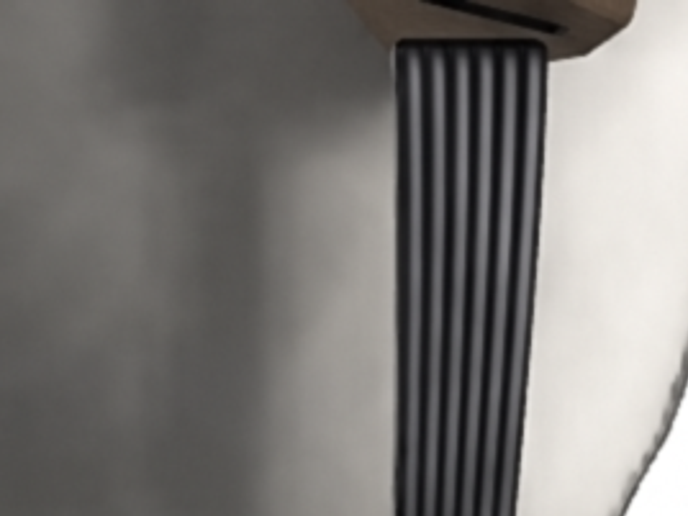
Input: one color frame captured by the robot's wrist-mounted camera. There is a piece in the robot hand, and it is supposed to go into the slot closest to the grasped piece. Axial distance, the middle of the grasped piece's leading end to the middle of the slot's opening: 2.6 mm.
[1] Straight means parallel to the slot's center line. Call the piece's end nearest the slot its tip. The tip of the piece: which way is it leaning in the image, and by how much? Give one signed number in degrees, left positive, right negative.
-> 13°
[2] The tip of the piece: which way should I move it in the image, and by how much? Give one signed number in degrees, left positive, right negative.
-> -13°
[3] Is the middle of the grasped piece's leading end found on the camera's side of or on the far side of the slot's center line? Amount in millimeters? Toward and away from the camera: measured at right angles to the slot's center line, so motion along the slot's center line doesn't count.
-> Camera's side, 0.4 mm
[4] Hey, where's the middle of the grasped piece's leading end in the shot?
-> (470, 37)
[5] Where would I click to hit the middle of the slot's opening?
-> (476, 9)
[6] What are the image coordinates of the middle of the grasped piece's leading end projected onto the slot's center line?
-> (469, 38)
